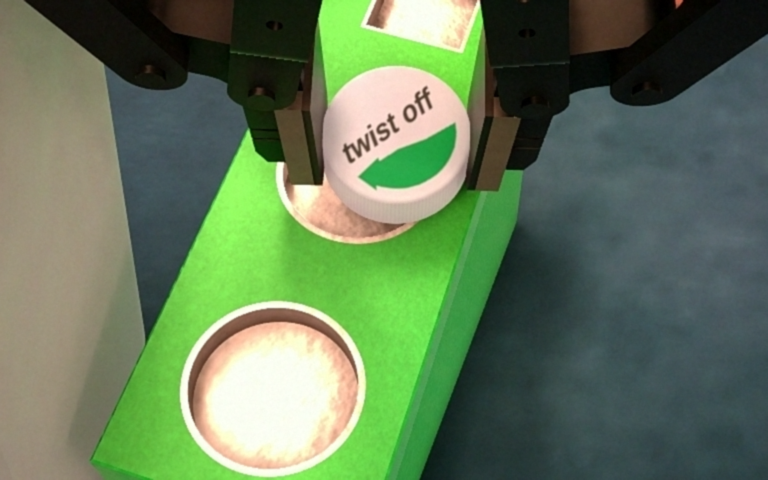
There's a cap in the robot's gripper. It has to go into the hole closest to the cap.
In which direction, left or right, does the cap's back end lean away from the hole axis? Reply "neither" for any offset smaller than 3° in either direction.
neither
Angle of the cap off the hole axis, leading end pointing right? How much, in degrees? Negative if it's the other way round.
0.6
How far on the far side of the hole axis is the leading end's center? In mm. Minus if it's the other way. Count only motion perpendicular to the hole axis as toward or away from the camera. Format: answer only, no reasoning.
1.7
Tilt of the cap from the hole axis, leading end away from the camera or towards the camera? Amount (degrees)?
Away, 12.2°
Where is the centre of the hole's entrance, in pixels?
(358, 171)
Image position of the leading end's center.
(395, 154)
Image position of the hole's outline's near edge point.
(356, 237)
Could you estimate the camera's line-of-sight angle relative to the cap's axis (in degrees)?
21.8°
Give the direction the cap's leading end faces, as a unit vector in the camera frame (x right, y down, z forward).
[0.00, 0.29, 0.96]
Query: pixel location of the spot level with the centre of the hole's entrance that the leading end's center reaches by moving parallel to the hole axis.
(395, 166)
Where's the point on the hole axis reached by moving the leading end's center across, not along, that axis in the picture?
(358, 159)
